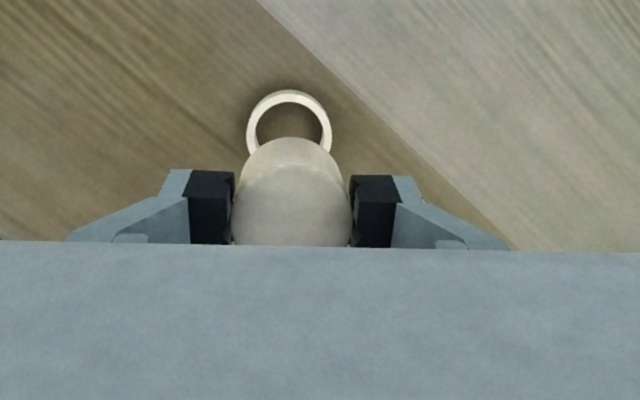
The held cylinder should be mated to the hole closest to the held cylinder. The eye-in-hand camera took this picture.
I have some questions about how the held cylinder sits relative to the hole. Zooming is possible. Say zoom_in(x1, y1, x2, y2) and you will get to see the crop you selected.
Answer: zoom_in(160, 10, 390, 240)
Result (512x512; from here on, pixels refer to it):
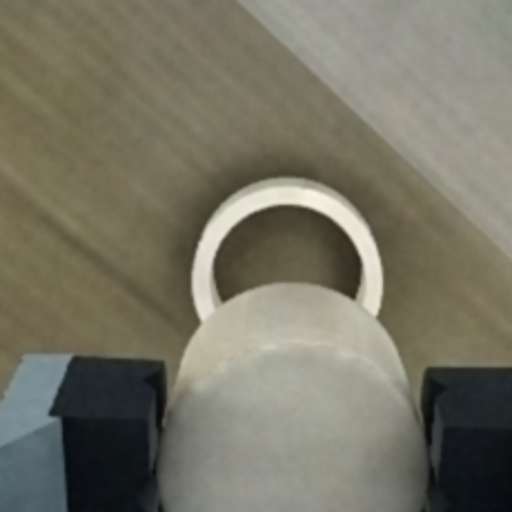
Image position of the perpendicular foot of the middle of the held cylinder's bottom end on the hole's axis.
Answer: (282, 447)
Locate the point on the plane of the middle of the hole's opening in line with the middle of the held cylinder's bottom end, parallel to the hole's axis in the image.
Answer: (293, 247)
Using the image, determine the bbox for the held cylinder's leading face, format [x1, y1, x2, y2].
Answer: [177, 280, 404, 496]
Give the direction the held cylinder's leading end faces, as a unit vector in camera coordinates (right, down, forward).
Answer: [-0.06, -0.33, 0.94]
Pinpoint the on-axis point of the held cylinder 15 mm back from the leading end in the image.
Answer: (292, 431)
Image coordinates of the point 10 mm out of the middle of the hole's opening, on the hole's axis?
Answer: (287, 294)
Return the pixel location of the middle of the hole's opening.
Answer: (287, 283)
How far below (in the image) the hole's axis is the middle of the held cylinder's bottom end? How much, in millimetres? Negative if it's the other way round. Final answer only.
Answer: -7.6
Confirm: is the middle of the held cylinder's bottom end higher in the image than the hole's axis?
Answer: Yes
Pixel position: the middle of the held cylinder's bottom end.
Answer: (291, 391)
